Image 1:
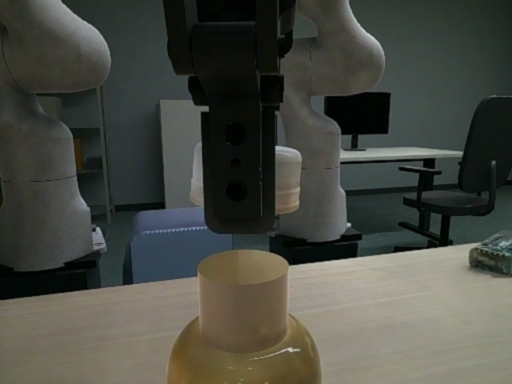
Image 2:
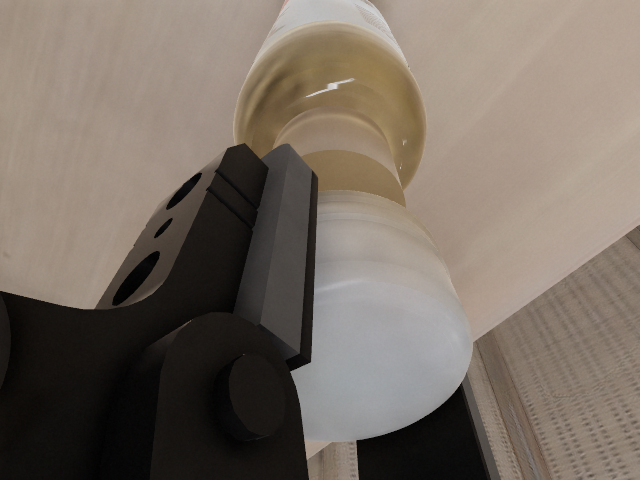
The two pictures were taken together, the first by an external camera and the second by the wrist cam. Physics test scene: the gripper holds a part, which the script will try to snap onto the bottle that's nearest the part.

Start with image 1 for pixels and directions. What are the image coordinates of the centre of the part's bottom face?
(244, 201)
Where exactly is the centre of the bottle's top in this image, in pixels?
(243, 265)
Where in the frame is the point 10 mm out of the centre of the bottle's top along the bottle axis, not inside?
(243, 240)
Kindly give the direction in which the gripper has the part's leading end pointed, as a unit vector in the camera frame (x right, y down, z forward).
[-0.08, 0.98, 0.18]
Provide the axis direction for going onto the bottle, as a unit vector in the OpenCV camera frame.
[0.01, 0.98, 0.19]
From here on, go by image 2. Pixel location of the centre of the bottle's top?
(332, 216)
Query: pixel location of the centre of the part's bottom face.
(333, 284)
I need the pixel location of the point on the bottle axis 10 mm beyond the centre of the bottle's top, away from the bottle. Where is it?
(334, 242)
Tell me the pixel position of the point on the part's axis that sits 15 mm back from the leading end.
(341, 347)
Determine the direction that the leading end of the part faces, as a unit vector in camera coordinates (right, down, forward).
[-0.06, -0.58, 0.82]
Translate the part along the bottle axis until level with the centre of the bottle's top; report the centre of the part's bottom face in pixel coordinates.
(330, 210)
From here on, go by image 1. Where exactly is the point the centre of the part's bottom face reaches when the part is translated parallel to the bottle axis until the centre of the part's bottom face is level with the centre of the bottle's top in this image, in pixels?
(245, 263)
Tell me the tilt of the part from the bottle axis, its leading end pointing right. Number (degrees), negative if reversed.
-5
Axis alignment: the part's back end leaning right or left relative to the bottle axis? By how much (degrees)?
5° right
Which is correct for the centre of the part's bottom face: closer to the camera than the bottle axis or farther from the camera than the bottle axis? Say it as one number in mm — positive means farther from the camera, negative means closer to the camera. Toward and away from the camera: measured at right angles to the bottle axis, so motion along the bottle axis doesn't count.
1.6
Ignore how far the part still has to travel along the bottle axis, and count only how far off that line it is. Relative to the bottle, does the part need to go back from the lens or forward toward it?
Forward toward the lens, 1.6 mm.
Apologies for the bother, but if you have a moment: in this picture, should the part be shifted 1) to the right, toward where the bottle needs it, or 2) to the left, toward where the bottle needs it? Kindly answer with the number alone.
2
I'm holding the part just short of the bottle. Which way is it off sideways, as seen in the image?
Right.
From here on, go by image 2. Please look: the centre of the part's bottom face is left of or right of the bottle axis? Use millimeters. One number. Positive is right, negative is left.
-0.5
